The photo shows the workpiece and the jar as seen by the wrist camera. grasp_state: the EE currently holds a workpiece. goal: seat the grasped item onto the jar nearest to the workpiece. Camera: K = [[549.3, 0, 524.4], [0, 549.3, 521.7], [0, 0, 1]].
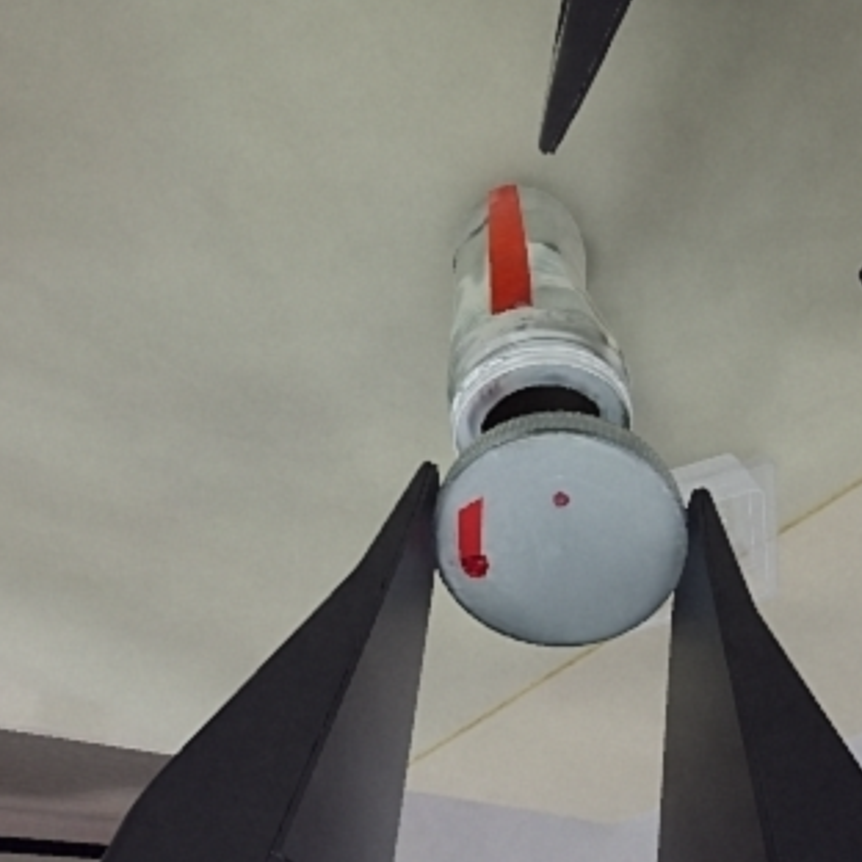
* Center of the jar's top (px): (542, 440)
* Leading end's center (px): (558, 526)
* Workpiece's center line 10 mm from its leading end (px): (556, 551)
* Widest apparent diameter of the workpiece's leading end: 244 px
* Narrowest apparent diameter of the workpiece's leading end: 210 px
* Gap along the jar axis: 29.1 mm
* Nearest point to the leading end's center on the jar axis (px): (554, 526)
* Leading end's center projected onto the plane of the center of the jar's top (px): (546, 440)
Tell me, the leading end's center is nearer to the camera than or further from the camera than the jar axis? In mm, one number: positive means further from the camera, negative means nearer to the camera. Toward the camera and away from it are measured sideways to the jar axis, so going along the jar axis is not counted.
0.3
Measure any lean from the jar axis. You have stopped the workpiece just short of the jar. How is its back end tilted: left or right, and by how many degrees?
Left, 6°
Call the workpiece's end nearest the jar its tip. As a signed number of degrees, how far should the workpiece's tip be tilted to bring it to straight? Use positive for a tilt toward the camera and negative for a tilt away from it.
+18°
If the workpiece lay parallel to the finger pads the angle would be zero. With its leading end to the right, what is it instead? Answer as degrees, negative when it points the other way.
-1
